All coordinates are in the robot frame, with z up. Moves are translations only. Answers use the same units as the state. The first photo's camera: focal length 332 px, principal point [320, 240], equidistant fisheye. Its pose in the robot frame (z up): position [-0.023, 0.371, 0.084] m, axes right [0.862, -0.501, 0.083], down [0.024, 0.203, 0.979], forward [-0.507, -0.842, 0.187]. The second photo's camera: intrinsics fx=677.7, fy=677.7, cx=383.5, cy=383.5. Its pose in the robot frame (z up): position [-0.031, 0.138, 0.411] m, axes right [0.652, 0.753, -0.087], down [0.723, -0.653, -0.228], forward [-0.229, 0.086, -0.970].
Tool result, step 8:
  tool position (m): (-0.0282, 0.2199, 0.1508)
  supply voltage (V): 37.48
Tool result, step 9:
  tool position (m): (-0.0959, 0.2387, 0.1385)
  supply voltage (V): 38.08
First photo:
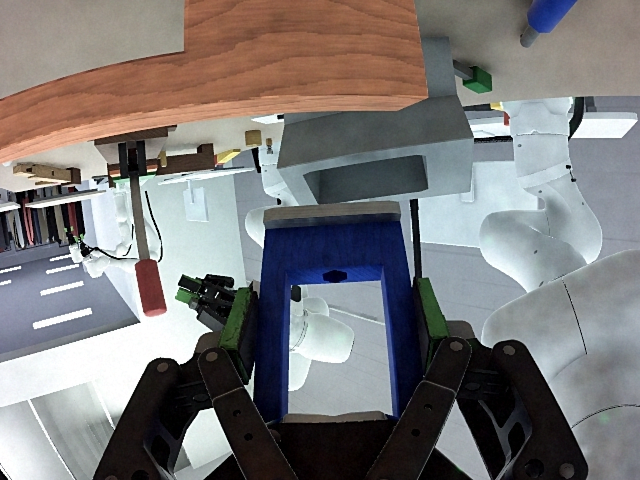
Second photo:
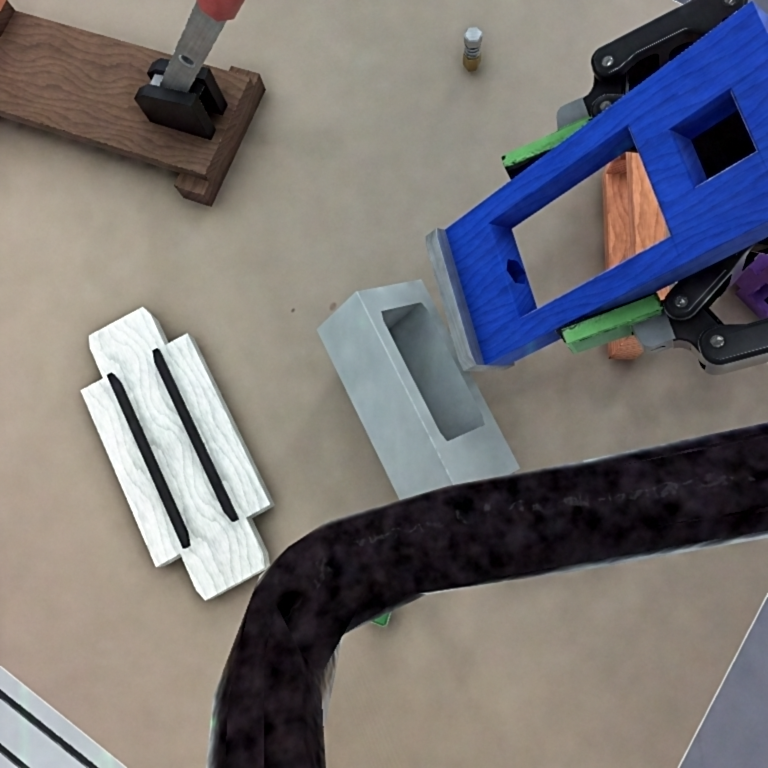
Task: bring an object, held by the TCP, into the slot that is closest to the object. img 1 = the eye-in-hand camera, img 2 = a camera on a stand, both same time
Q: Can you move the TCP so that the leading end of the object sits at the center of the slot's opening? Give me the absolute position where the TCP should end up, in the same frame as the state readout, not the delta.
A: (-0.0859, 0.2105, 0.1192)
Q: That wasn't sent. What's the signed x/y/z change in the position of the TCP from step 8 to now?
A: (-0.0677, 0.0188, -0.0123)
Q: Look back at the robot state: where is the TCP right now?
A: (-0.0959, 0.2387, 0.1385)
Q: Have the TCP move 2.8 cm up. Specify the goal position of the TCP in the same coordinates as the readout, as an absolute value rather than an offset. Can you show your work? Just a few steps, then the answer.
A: Now at (-0.0959, 0.2387, 0.1385)
Move by (0.0000, 0.0000, 0.0280)
x: -0.0959 + 0.0000 = -0.0959
y: 0.2387 + 0.0000 = 0.2387
z: 0.1385 + 0.0280 = 0.1665
Final answer: (-0.0959, 0.2387, 0.1665)
